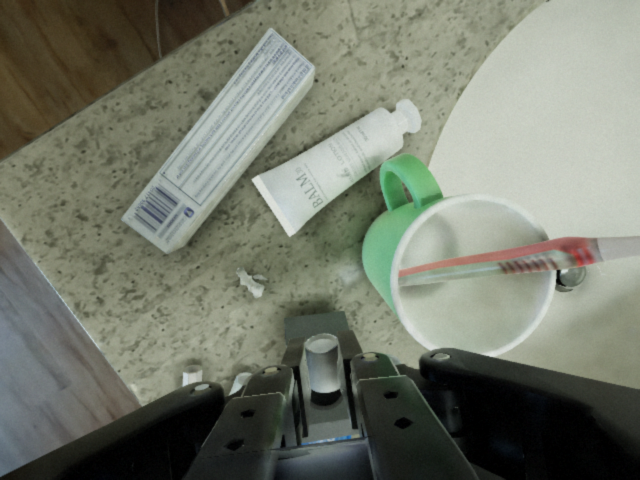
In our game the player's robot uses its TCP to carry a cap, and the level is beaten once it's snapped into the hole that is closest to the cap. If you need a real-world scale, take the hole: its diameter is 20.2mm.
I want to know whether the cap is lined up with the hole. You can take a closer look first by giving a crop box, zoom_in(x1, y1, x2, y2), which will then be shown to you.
zoom_in(220, 250, 450, 480)
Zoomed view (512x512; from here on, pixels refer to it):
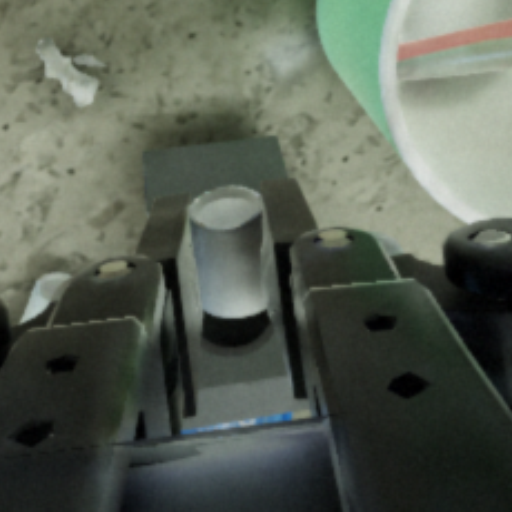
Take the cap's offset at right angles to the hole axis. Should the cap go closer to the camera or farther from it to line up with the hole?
Farther
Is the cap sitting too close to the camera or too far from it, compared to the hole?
Too close
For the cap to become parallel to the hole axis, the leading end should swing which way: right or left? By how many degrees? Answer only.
Left, 9°
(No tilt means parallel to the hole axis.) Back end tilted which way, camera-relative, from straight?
Away from the camera.
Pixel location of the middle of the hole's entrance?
x=230, y=302
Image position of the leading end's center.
x=238, y=288
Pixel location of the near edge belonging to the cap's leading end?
x=234, y=321
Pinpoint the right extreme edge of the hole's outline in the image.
x=272, y=304
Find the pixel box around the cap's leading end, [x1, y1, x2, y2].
[194, 258, 283, 321]
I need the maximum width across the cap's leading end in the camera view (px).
90 px
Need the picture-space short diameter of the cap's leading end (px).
61 px
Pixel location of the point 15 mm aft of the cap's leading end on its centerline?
x=228, y=218
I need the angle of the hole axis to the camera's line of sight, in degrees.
25°
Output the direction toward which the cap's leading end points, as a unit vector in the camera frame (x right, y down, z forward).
[0.14, 0.97, 0.22]
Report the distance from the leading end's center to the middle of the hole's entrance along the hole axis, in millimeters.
33 mm
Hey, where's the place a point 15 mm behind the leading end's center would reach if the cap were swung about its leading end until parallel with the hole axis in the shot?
x=240, y=246
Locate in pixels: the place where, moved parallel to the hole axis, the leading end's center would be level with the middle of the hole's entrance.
x=236, y=360
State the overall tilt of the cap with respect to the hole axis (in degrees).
27°
